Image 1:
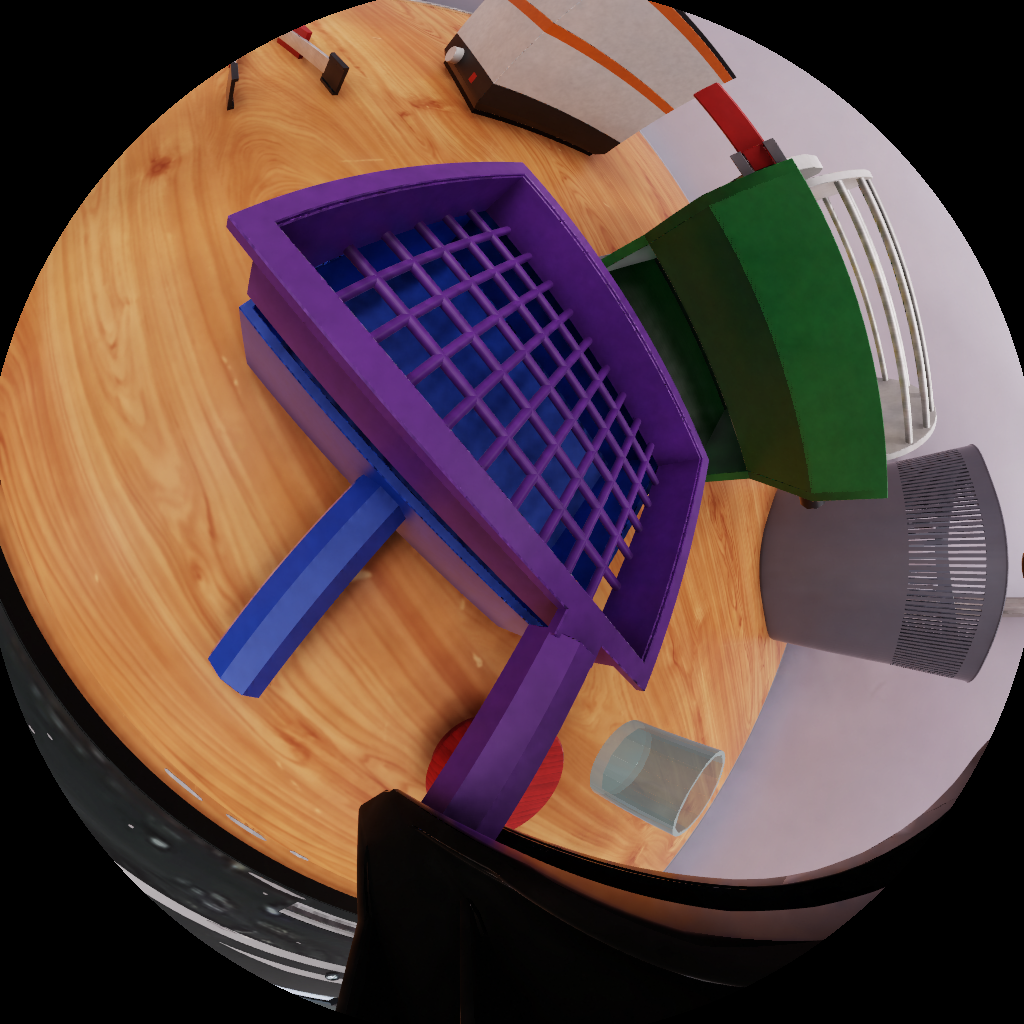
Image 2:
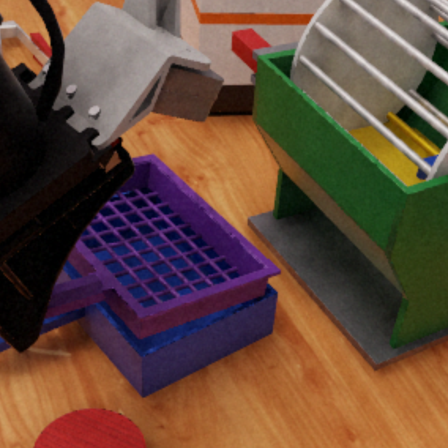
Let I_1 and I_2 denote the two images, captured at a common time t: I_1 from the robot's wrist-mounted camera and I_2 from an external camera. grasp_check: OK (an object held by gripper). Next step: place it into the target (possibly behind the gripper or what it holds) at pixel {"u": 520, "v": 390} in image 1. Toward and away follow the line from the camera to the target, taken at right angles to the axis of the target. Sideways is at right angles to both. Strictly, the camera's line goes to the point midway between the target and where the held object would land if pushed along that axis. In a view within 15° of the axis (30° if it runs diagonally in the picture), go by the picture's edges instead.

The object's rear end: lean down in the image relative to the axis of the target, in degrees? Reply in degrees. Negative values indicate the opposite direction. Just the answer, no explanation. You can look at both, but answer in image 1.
-1
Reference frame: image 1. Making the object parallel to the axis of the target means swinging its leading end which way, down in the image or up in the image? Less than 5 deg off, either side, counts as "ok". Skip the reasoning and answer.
ok
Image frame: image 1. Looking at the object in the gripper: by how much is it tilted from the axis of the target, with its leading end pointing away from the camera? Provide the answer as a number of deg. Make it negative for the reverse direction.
-8
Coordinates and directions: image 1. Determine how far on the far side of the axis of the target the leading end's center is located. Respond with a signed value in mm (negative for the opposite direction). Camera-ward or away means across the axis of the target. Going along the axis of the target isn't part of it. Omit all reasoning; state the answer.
-4.9
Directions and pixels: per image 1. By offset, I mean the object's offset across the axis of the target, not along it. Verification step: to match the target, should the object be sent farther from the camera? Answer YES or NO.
YES
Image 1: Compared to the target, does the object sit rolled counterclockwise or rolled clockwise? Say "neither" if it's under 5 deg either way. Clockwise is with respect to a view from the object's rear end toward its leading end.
neither
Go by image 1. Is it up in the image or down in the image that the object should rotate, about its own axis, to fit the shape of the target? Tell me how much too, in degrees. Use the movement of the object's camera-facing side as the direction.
0 deg
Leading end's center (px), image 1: (533, 400)
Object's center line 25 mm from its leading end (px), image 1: (601, 370)
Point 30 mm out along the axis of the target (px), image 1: (588, 359)
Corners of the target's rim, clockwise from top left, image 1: (251, 307), (486, 200), (663, 456), (557, 640)
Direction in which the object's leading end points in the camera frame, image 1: [-0.65, 0.11, 0.75]
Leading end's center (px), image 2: (144, 254)
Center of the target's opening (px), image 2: (149, 258)
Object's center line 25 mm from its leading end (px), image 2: (148, 221)
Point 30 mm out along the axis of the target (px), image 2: (149, 222)
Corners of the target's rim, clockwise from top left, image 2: (29, 226), (155, 182), (272, 291), (142, 352)
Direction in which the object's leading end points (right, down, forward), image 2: [-0.24, 0.69, 0.68]
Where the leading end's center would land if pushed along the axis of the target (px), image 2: (144, 264)
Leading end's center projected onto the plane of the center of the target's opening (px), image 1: (515, 407)
